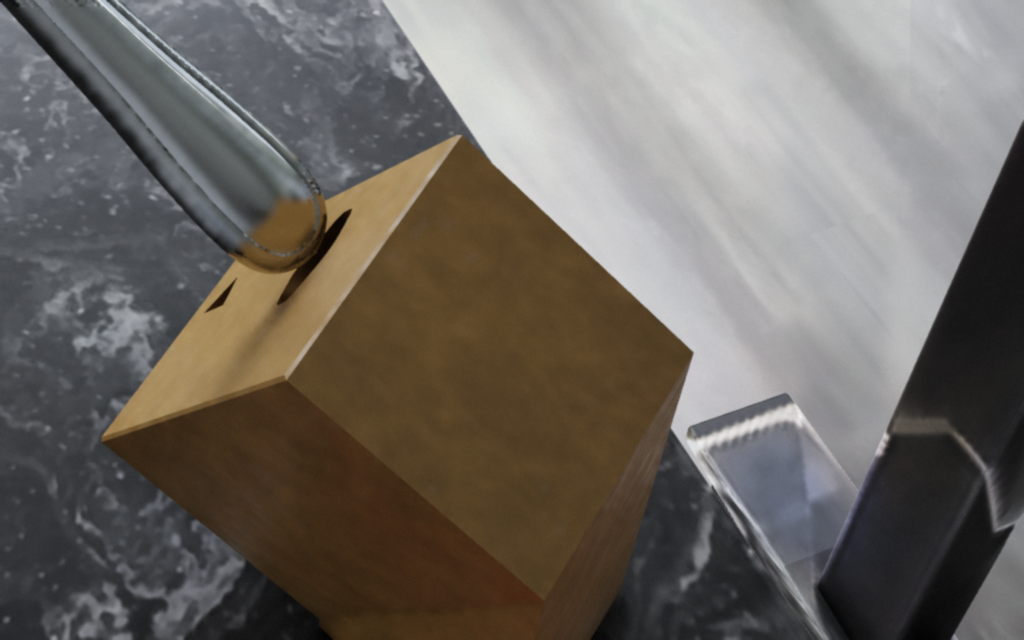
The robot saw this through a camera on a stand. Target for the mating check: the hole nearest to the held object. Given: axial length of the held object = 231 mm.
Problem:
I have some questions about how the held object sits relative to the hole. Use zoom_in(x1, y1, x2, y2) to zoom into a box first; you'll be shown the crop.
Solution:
zoom_in(10, 0, 530, 520)
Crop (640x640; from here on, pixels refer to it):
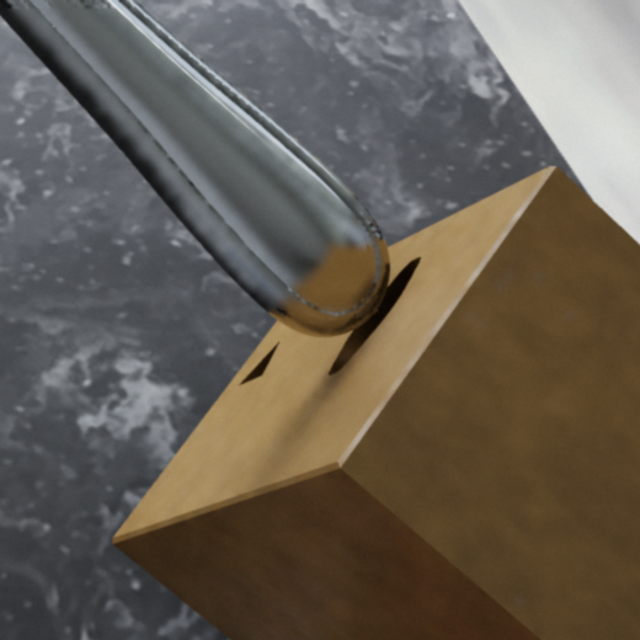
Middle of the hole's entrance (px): [375, 315]
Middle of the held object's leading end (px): [372, 312]
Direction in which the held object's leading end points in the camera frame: [0.65, 0.67, 0.36]
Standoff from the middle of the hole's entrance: 0.6 mm
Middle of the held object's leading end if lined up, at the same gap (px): [371, 312]
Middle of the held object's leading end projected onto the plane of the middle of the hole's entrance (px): [375, 315]
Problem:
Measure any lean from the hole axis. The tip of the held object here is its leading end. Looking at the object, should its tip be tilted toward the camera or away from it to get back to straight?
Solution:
toward
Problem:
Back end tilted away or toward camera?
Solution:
toward
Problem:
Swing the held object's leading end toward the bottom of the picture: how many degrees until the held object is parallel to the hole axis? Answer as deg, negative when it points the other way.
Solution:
-3
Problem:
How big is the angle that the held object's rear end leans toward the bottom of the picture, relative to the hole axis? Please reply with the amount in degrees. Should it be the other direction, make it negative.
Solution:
-3
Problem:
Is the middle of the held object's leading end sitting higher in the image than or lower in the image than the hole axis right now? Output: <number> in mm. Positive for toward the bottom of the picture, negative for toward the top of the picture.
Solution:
0.0
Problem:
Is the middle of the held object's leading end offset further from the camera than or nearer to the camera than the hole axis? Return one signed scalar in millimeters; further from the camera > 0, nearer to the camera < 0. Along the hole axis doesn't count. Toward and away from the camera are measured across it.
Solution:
-0.2
